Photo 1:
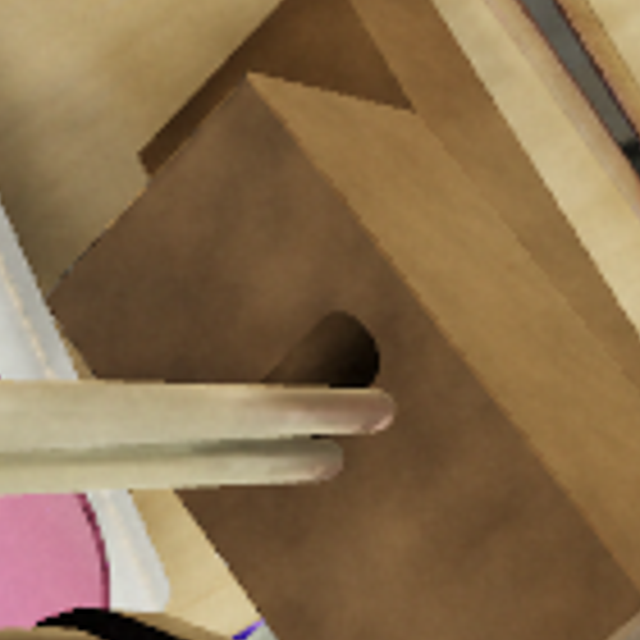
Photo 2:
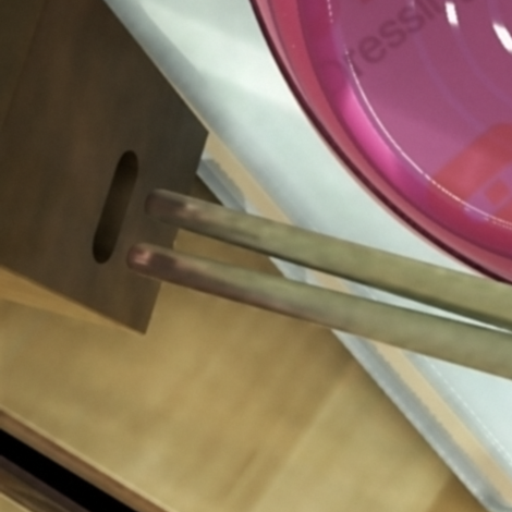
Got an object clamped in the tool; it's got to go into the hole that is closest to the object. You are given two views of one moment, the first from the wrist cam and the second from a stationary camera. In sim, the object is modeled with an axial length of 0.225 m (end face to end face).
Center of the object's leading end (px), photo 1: (355, 435)
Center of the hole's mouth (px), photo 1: (314, 383)
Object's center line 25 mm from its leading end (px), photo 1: (215, 436)
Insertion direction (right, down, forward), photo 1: [0.61, 0.01, 0.79]
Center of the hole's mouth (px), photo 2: (116, 206)
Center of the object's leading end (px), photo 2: (139, 228)
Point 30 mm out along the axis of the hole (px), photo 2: (342, 268)
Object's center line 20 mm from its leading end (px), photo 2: (296, 272)
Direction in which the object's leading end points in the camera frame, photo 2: [-0.96, -0.27, 0.06]
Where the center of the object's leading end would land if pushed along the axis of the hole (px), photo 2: (84, 213)
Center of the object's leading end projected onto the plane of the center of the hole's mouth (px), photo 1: (393, 437)
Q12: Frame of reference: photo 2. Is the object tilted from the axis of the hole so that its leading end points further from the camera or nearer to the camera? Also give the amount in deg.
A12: 3° further
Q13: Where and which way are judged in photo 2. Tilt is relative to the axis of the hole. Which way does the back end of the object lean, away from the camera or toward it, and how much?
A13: Toward the camera, 3 degrees.
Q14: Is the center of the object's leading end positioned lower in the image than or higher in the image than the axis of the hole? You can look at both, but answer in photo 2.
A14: Lower
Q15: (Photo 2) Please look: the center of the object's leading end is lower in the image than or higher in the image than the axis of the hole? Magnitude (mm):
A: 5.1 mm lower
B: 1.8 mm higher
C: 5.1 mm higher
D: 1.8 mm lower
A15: D
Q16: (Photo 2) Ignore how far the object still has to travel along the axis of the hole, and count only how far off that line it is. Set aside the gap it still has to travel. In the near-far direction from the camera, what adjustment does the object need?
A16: Move it farther from the camera.
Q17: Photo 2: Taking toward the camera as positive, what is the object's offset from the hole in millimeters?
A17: 9.9 mm
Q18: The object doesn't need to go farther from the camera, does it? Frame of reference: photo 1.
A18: Yes, it does.
